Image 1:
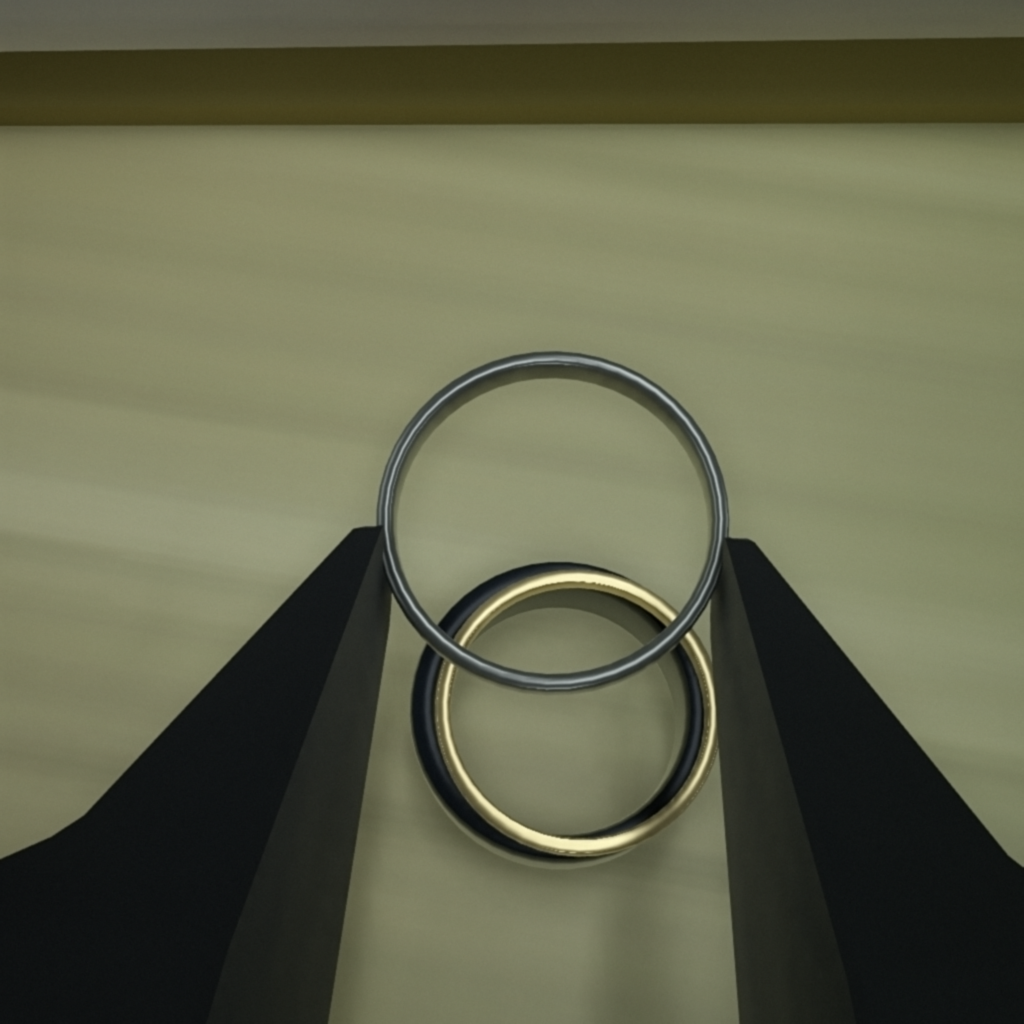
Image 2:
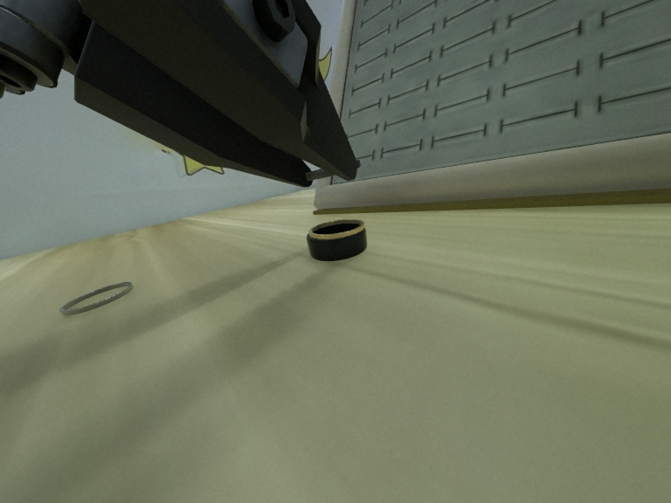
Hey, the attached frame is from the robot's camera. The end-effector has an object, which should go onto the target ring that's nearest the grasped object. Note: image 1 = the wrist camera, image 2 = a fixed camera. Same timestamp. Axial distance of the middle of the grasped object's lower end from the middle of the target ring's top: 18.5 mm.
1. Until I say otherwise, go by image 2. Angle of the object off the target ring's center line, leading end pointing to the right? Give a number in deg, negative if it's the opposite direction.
4

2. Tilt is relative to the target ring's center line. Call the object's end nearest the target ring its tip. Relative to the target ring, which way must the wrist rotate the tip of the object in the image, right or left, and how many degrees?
Left, 4 degrees

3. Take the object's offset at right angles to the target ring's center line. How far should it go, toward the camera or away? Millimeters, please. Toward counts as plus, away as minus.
+7.4 mm
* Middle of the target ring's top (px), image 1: (578, 704)

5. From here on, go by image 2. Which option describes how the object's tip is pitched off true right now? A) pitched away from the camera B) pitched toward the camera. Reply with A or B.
A
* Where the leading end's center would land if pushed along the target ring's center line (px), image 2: (341, 220)
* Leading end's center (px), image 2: (333, 173)
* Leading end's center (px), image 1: (551, 523)
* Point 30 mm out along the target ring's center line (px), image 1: (610, 580)
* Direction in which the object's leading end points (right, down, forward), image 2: [0.24, 0.88, 0.41]

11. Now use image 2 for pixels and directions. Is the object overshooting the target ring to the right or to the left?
right

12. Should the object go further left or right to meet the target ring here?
left
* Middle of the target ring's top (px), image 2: (336, 225)
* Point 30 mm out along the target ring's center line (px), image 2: (321, 137)
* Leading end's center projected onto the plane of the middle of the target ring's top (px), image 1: (544, 609)
